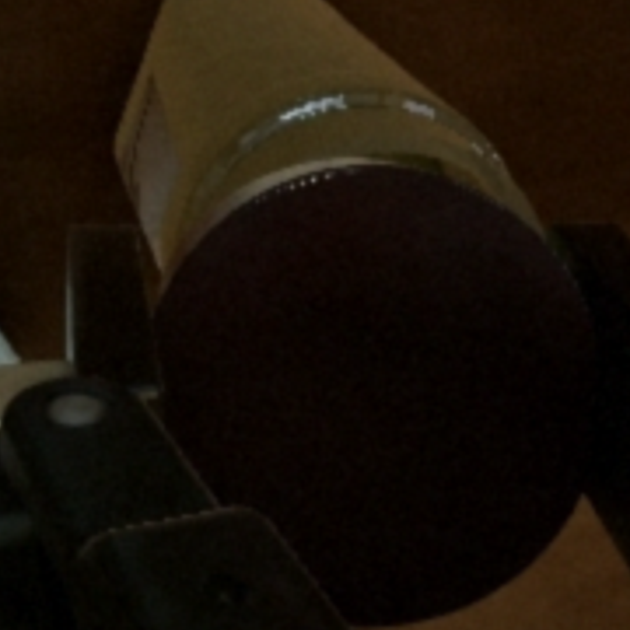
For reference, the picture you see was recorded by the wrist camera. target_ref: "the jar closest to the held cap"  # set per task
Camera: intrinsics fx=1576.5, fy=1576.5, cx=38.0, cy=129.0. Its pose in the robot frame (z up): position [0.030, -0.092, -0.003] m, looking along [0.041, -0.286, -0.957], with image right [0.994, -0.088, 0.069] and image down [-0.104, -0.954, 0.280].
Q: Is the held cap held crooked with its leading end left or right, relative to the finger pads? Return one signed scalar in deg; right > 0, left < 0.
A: -1

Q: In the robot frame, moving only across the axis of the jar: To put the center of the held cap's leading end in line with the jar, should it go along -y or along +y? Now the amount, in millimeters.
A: 1.9 mm +y

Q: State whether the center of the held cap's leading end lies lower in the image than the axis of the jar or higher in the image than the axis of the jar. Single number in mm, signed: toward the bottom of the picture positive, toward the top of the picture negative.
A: 2.5

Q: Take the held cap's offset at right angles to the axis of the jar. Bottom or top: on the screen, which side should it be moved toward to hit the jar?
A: top

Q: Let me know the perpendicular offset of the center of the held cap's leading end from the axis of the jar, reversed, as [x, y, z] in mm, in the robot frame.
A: [6.9, 1.9, 0.0]

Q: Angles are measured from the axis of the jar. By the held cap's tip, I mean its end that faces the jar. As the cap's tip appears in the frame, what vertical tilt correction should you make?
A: Tip tilted up

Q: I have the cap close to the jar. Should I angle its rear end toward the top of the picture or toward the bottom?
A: Bottom

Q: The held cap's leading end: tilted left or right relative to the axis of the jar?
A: Right

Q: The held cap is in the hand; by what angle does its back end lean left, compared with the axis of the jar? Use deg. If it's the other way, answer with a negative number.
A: 4

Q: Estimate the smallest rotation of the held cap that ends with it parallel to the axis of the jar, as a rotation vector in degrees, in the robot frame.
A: [15, 3, 0]

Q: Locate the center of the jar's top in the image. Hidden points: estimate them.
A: [380, 301]

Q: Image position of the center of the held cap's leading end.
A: [349, 375]

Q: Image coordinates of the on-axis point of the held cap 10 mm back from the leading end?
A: [369, 393]

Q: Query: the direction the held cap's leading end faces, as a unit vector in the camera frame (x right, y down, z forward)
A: [0.01, -0.02, 1.00]

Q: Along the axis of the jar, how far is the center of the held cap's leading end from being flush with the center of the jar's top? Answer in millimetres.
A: 12.9 mm

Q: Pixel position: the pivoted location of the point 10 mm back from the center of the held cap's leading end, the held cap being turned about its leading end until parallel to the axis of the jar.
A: [376, 420]

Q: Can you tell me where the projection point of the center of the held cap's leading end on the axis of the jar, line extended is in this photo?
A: [415, 350]

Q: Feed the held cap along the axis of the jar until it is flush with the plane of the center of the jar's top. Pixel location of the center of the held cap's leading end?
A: [318, 324]
